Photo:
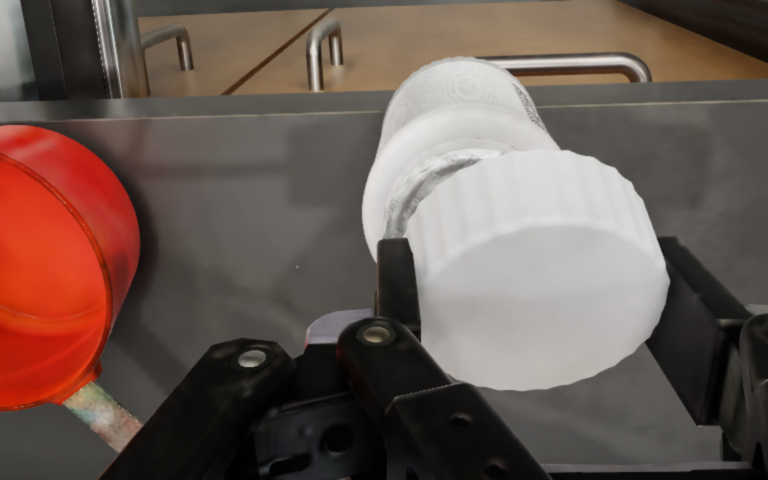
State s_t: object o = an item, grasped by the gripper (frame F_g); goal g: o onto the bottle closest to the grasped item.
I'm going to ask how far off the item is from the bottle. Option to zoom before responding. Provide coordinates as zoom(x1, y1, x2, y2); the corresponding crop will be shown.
zoom(290, 0, 730, 440)
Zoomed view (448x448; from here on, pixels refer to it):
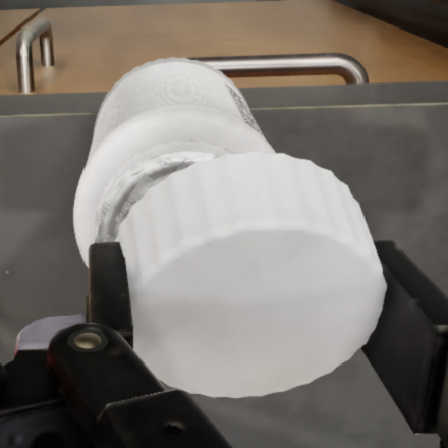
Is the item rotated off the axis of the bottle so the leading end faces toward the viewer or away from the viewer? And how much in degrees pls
toward, 23 deg
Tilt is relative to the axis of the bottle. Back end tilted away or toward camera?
away
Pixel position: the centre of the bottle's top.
(186, 241)
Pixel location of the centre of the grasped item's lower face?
(236, 251)
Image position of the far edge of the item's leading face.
(250, 330)
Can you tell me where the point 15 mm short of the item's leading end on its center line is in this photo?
(249, 304)
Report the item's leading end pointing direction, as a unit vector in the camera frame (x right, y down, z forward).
[-0.04, -0.68, 0.73]
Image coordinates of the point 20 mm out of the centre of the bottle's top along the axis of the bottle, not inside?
(190, 277)
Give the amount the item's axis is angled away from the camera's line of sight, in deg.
45 deg
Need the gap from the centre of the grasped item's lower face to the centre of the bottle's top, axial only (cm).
1.25 cm
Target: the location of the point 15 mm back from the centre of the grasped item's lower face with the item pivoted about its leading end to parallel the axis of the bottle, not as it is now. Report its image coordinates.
(245, 280)
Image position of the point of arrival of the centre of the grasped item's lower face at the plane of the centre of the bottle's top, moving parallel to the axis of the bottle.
(231, 230)
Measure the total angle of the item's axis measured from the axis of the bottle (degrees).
23 deg
